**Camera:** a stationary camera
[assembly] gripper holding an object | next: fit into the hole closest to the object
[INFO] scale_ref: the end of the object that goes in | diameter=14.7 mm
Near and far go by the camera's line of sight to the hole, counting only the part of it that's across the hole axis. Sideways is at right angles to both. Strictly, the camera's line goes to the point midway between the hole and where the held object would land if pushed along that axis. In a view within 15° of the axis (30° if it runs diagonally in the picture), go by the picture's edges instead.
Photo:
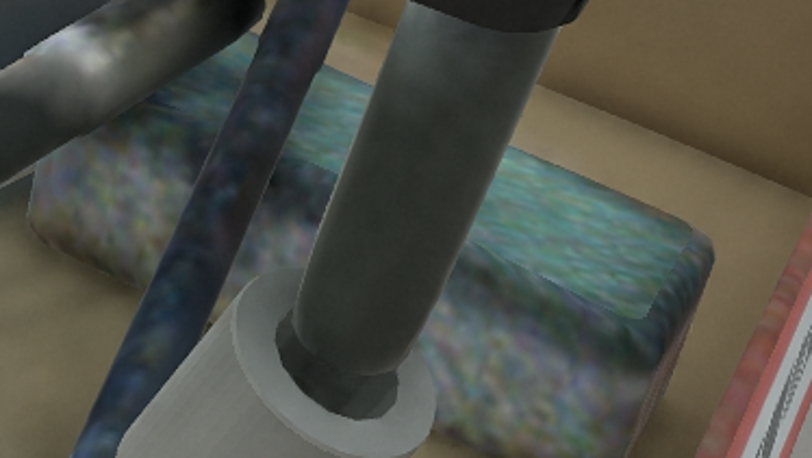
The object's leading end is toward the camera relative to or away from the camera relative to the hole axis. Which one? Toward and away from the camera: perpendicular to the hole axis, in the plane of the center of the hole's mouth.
away

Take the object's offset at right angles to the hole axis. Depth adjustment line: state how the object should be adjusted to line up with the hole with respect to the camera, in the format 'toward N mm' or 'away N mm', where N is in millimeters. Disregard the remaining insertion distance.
toward 1.8 mm
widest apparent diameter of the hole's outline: 143 px
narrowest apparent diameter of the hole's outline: 90 px
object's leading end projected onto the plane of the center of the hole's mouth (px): (339, 348)
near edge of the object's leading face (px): (319, 372)

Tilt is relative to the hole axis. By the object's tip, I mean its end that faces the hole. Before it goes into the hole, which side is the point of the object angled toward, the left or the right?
It's angled toward the right.

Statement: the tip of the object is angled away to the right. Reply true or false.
true
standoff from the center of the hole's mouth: 0.0016 m
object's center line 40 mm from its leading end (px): (465, 55)
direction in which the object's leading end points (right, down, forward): [-0.27, 0.71, 0.66]
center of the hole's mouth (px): (337, 360)
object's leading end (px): (347, 339)
